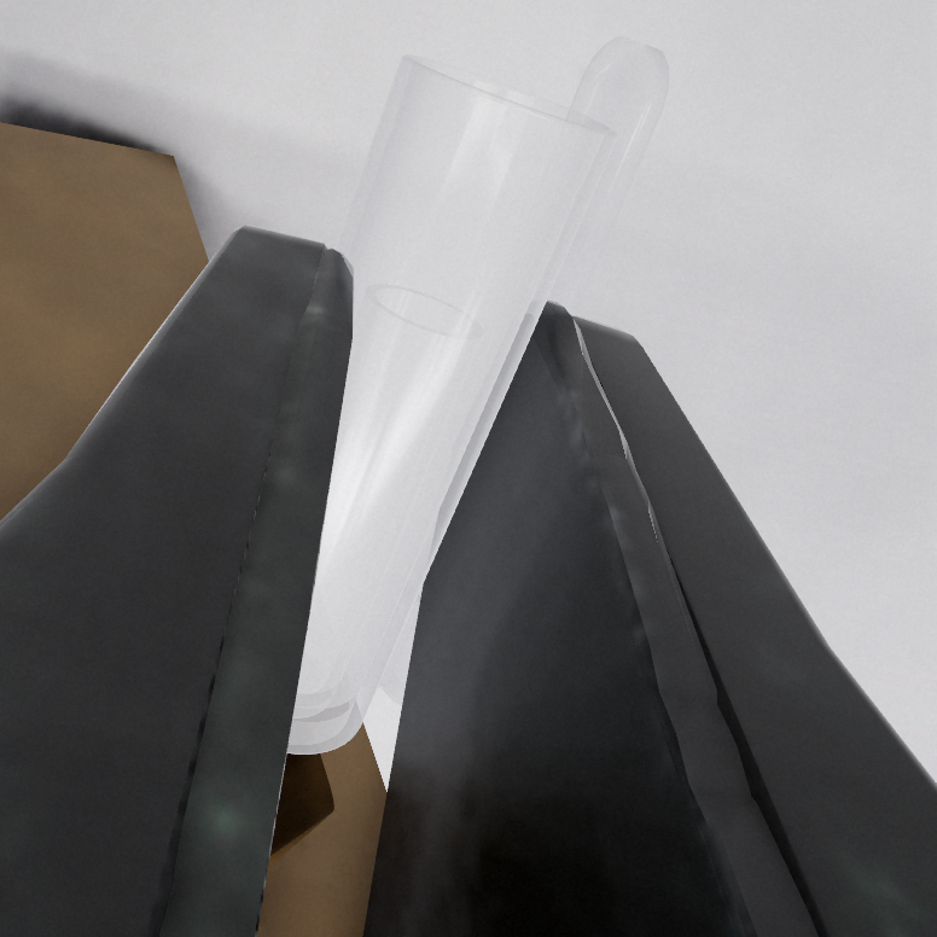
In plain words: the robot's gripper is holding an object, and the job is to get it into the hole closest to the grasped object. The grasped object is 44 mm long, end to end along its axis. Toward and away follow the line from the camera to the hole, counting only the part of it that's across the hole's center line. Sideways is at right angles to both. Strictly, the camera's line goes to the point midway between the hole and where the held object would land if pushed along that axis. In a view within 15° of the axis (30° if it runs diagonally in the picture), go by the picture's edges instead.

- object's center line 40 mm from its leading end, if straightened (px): x=751, y=283
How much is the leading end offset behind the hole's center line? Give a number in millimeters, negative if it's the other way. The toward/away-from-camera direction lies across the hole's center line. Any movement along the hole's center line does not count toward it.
-0.4
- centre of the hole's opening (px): x=222, y=784
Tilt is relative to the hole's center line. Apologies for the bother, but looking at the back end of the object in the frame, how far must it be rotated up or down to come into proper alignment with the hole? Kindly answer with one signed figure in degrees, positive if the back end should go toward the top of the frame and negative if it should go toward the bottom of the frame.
-22°
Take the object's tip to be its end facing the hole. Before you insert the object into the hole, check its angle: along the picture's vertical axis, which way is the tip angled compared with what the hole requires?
Down
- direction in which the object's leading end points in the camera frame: [-0.31, 0.88, 0.35]
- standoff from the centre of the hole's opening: 15.0 mm
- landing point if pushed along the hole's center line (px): x=205, y=770
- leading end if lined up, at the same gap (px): x=319, y=701
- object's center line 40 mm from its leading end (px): x=537, y=90
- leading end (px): x=300, y=686
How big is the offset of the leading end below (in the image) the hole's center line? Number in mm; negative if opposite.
-1.6
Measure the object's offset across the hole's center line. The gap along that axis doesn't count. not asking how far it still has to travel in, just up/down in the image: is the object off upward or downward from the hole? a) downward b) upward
b
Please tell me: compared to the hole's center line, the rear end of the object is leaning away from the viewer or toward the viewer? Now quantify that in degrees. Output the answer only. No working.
away, 12 degrees
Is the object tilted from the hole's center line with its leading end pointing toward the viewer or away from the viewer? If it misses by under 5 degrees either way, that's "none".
toward
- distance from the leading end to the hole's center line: 1.6 mm
